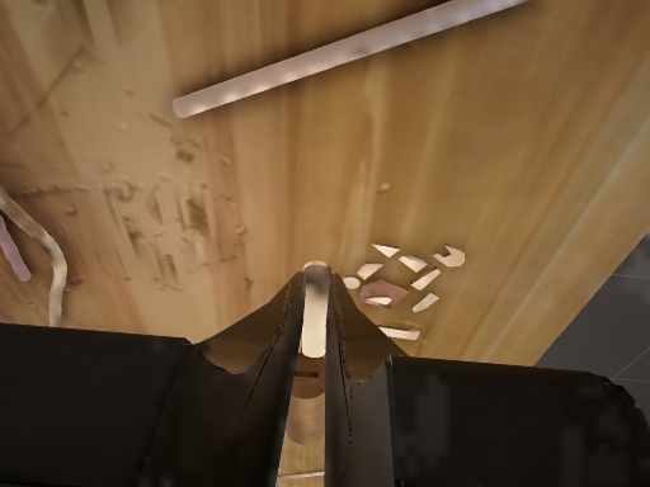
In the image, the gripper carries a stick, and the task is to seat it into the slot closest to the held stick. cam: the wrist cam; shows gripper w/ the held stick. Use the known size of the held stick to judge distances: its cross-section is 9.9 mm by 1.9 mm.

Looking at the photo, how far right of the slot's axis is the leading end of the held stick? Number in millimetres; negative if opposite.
2.9
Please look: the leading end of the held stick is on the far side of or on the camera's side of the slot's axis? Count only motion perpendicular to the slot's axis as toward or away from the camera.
Far side
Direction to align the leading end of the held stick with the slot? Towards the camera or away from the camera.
Towards
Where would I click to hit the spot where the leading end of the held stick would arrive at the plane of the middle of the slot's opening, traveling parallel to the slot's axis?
(312, 370)
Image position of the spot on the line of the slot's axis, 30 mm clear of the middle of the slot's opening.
(306, 338)
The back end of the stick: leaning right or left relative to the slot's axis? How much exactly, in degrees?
1° right
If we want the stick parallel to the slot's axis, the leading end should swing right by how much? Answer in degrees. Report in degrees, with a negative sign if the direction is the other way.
1
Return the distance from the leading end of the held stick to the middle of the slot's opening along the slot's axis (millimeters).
12.8
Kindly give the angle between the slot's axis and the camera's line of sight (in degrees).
27
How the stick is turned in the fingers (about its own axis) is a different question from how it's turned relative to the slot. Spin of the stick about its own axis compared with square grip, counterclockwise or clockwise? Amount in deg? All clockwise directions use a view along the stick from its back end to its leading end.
1° counterclockwise
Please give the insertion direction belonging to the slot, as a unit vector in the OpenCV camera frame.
[-0.04, 0.70, 0.71]
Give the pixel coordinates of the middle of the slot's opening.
(306, 374)
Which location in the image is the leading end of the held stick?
(313, 355)
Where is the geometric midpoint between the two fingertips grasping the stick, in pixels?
(317, 268)
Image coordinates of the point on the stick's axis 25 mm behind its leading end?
(315, 322)
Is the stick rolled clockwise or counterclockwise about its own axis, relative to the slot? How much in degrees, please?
0°
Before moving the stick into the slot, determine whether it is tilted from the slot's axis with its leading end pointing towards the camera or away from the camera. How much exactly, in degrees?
0°
